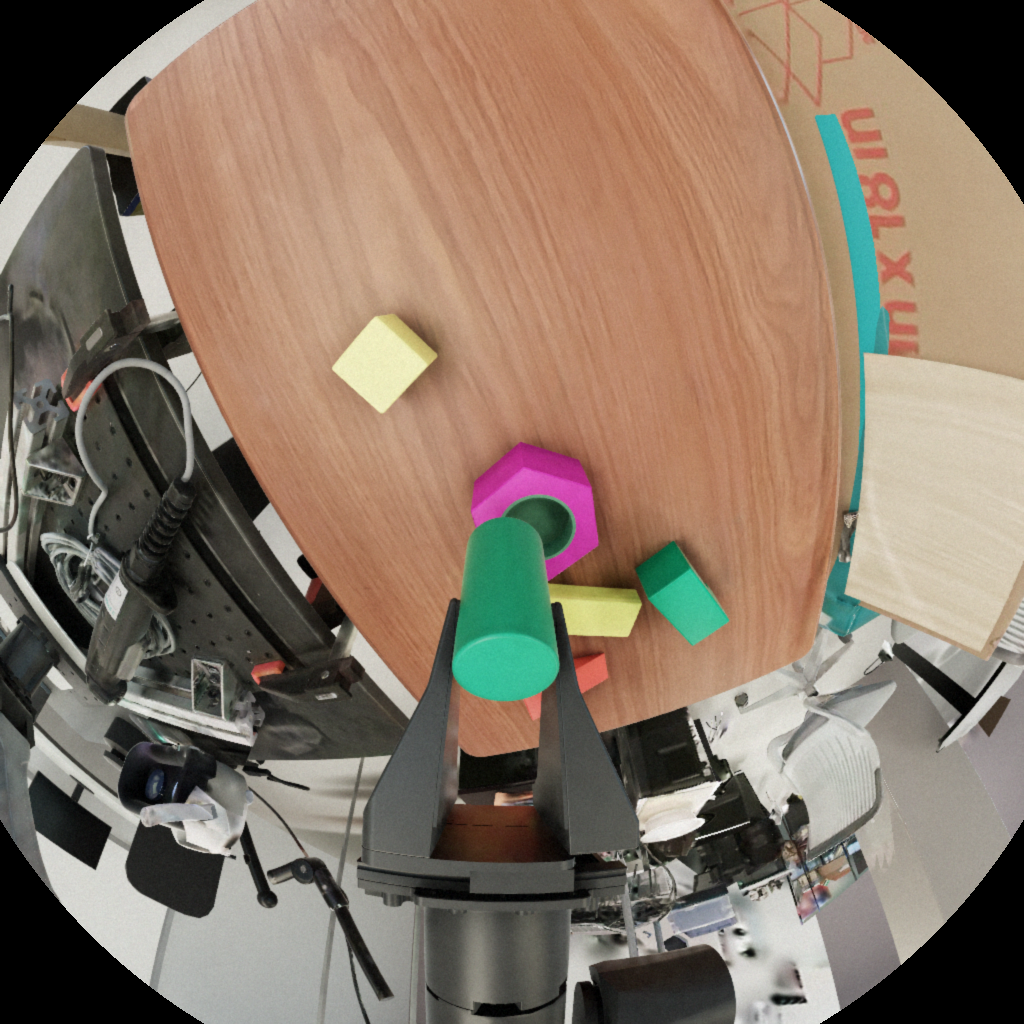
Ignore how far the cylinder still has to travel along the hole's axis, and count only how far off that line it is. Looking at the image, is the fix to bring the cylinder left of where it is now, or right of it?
The fix is to bring it right.
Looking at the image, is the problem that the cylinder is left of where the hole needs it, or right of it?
It's left of it.
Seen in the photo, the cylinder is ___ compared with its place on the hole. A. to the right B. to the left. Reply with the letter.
B
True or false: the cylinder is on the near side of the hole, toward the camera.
True
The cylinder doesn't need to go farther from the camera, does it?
Yes, it does.
